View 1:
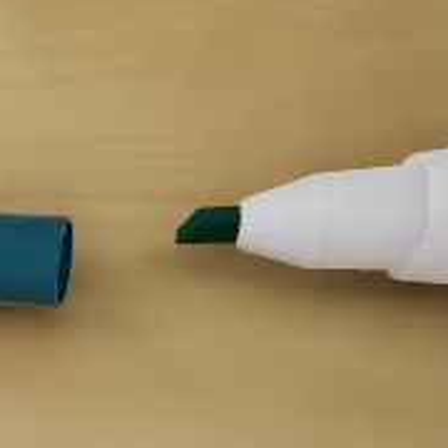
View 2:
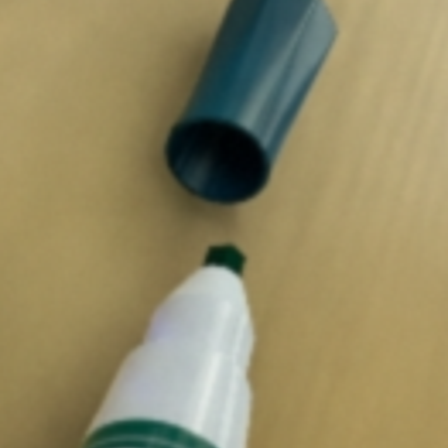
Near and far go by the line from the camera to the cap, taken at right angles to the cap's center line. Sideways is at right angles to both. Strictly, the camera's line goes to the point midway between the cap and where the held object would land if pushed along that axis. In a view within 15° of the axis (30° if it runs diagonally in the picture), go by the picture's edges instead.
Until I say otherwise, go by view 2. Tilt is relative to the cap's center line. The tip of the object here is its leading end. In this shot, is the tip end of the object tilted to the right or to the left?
It's tilted to the left.

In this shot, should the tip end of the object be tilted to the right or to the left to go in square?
It should be tilted to the right.

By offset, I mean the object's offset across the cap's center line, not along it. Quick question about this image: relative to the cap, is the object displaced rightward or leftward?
It's displaced rightward.

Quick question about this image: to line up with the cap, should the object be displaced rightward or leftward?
It should be displaced leftward.
